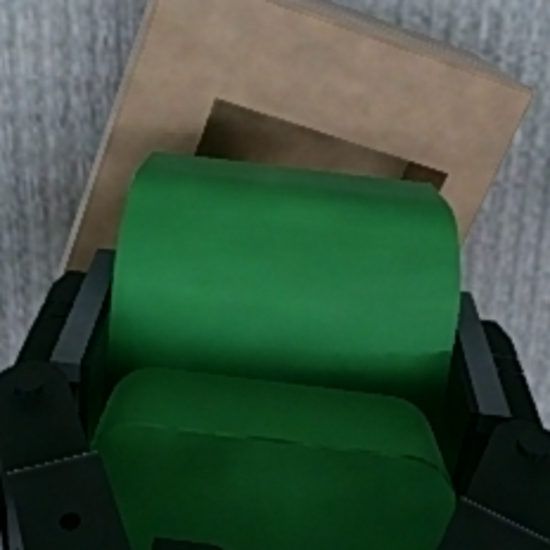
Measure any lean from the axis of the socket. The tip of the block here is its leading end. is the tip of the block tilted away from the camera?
yes

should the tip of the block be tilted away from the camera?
no

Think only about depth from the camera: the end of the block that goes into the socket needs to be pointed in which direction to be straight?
Toward the camera

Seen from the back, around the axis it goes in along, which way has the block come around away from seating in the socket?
Counterclockwise

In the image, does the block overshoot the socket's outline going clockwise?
No.

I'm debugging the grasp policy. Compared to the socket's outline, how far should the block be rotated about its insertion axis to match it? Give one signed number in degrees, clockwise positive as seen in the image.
13°

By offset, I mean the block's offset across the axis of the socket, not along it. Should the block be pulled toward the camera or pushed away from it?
pushed

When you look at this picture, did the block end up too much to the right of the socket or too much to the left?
left

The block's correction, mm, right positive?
7.3 mm

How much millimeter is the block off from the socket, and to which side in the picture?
7.3 mm to the left

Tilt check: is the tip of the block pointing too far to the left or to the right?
right

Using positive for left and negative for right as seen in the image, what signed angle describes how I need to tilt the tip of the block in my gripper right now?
4°
